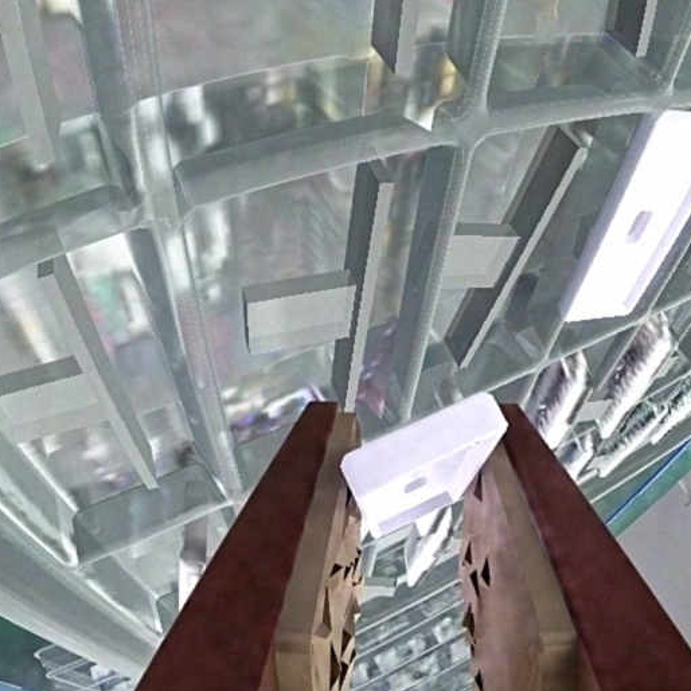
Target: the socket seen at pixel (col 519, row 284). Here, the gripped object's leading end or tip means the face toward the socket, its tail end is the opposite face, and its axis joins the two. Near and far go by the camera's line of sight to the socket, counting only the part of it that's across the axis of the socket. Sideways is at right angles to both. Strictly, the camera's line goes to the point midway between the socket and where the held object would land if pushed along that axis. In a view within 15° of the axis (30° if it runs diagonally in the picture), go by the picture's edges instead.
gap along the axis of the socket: 10.8 mm
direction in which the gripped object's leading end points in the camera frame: [-0.43, -0.85, 0.29]
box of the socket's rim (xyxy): [411, 113, 652, 419]
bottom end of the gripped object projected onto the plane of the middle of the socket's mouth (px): (358,387)
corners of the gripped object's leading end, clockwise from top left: (335,456), (491,385), (448,476), (363,517)
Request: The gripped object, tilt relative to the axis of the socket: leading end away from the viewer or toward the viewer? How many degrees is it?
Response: 9° toward
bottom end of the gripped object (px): (409,470)
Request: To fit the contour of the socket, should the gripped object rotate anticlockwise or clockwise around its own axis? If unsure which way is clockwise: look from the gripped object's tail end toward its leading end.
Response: clockwise
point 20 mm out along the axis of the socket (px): (636,428)
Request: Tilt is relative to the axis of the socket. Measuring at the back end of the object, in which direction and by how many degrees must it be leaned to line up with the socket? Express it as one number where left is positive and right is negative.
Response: -7°
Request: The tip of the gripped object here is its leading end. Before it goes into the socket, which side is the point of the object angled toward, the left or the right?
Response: It's angled toward the right.
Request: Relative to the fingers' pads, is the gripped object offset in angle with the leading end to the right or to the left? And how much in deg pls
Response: 26° left
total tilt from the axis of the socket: 11°
